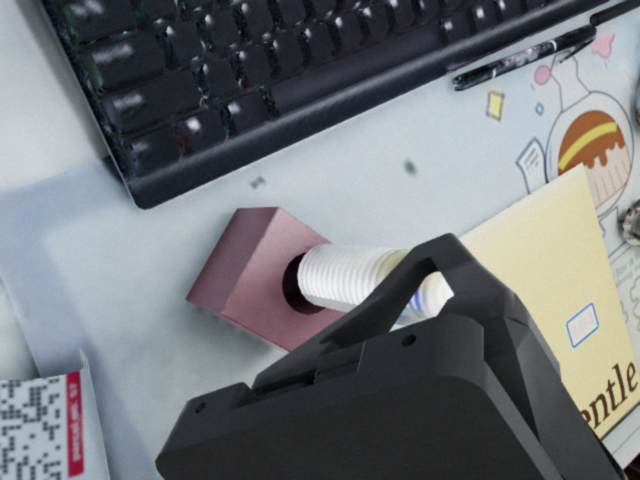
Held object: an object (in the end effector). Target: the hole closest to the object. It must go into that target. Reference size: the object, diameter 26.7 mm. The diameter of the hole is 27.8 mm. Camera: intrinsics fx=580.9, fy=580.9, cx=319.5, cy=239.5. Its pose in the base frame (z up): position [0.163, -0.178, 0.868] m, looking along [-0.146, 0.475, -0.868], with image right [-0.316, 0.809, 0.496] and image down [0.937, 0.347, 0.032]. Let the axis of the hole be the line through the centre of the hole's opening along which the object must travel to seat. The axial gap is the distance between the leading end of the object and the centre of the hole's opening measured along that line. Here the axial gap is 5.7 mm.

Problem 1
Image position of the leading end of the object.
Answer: (322, 274)
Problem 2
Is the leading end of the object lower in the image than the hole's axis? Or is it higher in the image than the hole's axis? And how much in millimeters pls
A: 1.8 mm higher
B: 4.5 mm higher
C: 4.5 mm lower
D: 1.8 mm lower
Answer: B
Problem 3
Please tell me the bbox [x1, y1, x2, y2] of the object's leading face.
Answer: [296, 245, 346, 304]
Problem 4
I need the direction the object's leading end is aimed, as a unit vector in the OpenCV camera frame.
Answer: [-0.51, -0.02, 0.86]
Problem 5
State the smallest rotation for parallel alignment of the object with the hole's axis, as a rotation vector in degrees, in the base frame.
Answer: [1, 1, 0]
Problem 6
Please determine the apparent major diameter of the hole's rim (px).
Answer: 63
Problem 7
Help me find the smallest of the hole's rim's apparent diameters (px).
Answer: 54
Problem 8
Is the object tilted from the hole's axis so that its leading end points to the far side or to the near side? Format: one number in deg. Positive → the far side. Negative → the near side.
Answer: -1
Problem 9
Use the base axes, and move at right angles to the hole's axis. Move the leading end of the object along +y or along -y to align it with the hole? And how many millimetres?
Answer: 1.1 mm -y
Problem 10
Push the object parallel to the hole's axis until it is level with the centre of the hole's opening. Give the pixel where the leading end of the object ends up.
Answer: (315, 273)
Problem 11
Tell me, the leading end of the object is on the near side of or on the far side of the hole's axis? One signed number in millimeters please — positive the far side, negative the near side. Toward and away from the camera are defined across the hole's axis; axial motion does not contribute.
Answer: 1.8
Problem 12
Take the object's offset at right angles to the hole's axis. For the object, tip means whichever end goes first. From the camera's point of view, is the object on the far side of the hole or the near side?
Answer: The far side
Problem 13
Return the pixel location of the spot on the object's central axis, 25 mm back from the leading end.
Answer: (354, 279)
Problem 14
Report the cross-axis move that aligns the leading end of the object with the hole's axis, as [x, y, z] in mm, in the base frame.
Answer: [4.8, -1.1, 0.0]
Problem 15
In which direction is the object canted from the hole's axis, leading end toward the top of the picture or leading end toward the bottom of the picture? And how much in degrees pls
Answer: 1° down
